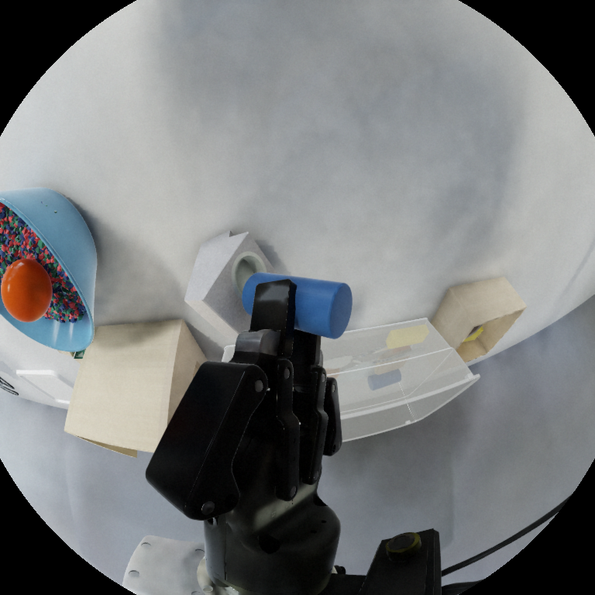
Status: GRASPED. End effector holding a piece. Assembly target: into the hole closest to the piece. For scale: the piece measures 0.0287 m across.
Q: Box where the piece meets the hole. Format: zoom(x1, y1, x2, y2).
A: zoom(190, 210, 360, 380)
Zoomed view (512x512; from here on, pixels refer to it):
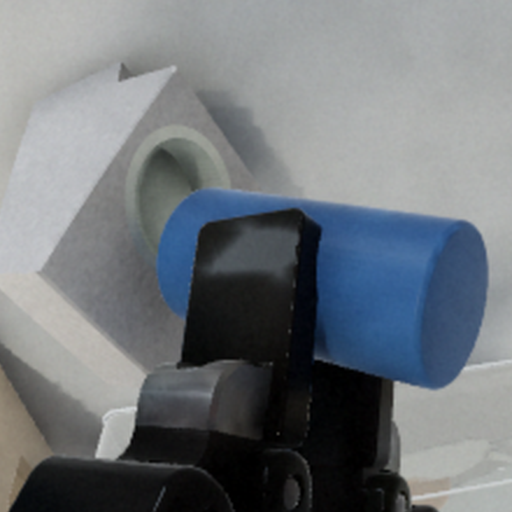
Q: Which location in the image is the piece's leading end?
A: (204, 255)
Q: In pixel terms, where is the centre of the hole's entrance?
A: (183, 203)
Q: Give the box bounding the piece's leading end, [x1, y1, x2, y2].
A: [153, 187, 248, 322]
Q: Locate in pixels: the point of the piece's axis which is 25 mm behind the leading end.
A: (299, 274)
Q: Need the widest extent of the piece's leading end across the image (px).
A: 137
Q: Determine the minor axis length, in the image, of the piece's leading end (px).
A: 93
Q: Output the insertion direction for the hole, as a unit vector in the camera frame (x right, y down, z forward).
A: [-0.84, 0.02, 0.54]
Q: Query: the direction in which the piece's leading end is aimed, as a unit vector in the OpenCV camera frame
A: [-0.82, -0.15, 0.55]
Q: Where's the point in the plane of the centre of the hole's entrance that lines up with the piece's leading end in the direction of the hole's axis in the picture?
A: (172, 256)
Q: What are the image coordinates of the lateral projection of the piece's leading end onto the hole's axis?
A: (214, 200)
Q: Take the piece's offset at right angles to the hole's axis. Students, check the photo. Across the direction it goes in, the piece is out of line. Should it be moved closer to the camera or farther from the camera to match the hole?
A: Farther
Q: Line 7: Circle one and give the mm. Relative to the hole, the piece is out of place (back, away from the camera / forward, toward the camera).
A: Forward, toward the camera, 4 mm
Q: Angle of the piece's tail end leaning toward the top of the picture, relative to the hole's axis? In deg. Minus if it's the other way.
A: -10
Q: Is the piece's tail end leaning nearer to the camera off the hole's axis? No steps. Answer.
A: yes
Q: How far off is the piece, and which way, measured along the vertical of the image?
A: 12 mm toward the bottom
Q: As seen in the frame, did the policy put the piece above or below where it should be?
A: Below
